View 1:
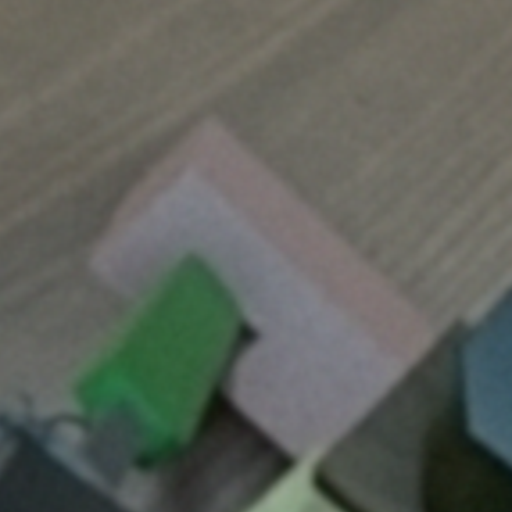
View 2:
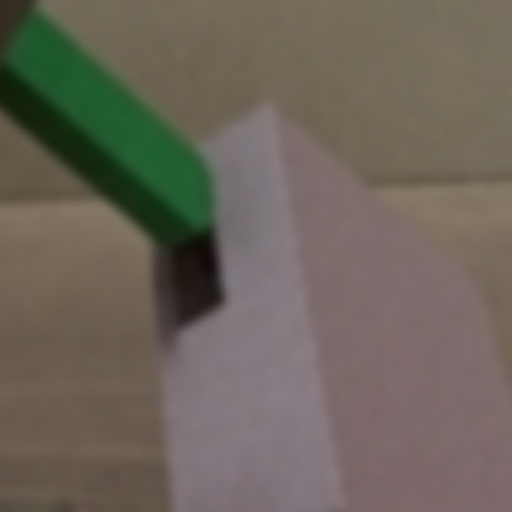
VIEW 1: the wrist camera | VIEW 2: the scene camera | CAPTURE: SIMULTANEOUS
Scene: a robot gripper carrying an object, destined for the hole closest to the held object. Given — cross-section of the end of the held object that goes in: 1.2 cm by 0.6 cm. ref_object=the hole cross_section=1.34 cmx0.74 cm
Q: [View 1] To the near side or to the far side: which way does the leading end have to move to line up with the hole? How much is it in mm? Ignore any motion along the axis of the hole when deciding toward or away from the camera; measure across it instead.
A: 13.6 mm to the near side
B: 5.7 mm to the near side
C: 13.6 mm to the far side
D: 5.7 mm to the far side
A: D

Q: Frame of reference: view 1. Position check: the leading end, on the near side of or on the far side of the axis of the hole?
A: Near side

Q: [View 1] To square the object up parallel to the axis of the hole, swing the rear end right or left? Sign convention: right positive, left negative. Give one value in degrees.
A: 4

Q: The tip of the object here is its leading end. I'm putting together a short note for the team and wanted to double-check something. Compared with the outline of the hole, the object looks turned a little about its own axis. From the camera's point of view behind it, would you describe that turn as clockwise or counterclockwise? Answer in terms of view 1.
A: Clockwise

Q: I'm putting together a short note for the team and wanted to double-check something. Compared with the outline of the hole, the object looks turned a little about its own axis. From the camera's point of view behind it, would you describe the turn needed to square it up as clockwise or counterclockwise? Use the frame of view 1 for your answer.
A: Counterclockwise

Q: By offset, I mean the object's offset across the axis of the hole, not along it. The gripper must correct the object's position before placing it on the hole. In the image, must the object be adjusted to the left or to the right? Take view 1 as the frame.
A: To the right

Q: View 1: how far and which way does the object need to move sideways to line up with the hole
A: 2.3 mm right

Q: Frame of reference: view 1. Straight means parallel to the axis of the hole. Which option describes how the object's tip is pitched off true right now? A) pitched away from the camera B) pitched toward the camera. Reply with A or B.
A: A

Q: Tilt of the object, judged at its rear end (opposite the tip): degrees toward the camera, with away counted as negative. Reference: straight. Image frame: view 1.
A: 3°
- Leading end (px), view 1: [204, 290]
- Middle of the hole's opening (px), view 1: [213, 322]
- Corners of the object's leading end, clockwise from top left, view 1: [166, 276], [198, 251], [242, 304], [209, 329]
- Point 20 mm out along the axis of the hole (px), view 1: [204, 366]
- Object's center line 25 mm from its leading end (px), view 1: [179, 333]
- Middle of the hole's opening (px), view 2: [196, 272]
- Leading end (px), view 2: [196, 213]
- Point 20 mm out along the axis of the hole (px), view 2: [92, 195]
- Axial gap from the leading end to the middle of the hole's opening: 3.7 mm
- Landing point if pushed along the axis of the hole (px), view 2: [214, 227]
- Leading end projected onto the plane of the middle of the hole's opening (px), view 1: [206, 284]
